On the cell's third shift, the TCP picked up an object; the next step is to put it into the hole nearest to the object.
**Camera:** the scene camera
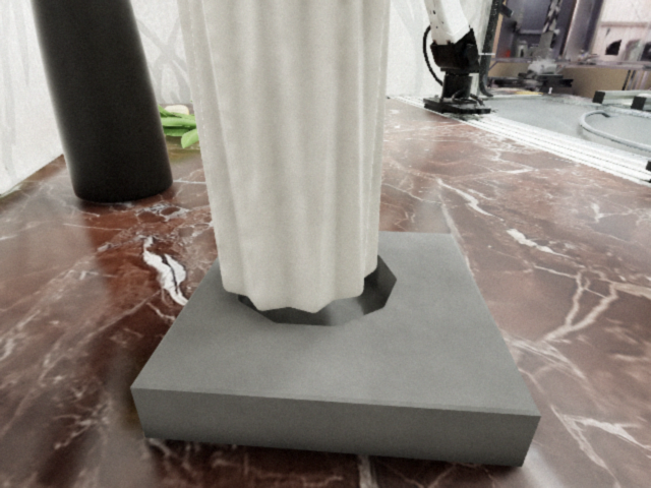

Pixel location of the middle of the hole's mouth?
[314, 275]
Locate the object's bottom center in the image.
[299, 269]
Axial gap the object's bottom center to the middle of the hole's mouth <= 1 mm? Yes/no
No
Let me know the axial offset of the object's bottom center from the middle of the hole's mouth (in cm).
0.45 cm
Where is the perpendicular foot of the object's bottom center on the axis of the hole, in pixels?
[314, 268]
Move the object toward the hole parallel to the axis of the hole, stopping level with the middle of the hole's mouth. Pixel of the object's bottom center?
[299, 276]
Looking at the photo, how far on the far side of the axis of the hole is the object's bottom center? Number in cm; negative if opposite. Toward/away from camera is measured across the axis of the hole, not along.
-0.07
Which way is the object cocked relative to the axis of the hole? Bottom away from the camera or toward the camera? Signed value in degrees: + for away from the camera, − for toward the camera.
1
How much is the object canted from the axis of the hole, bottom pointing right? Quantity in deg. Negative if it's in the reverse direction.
1
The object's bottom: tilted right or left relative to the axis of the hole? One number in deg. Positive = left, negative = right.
-1
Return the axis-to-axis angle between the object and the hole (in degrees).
1°
